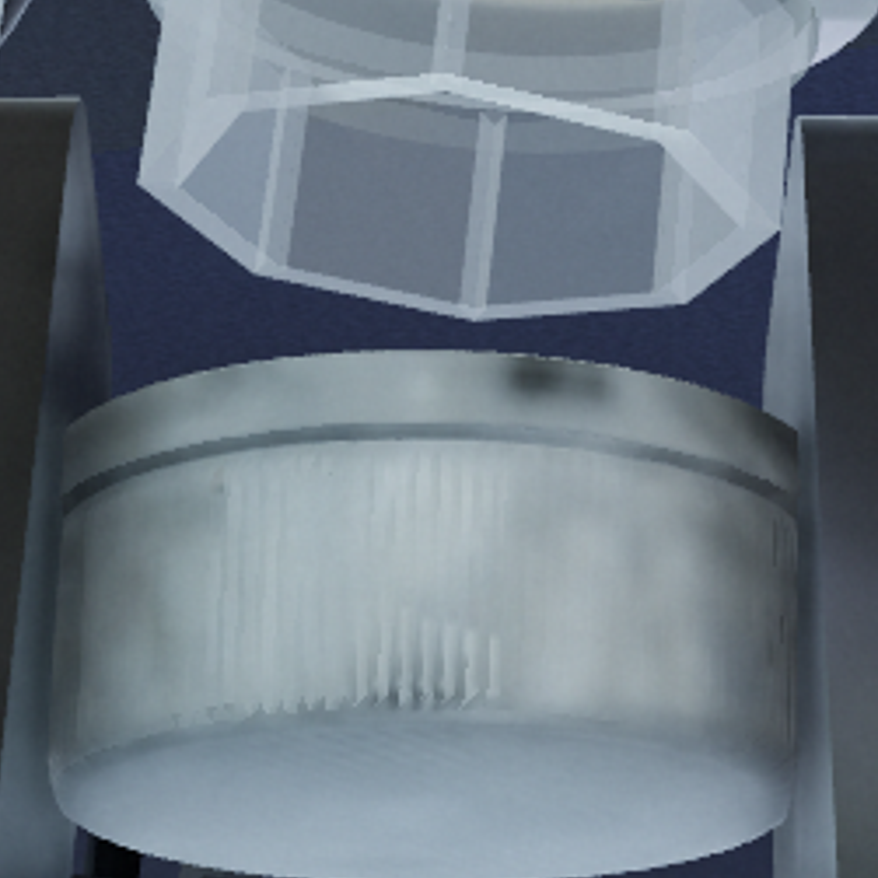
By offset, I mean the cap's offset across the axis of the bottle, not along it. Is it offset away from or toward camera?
Away
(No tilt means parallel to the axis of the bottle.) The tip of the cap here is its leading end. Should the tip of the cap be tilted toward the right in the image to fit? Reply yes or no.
yes
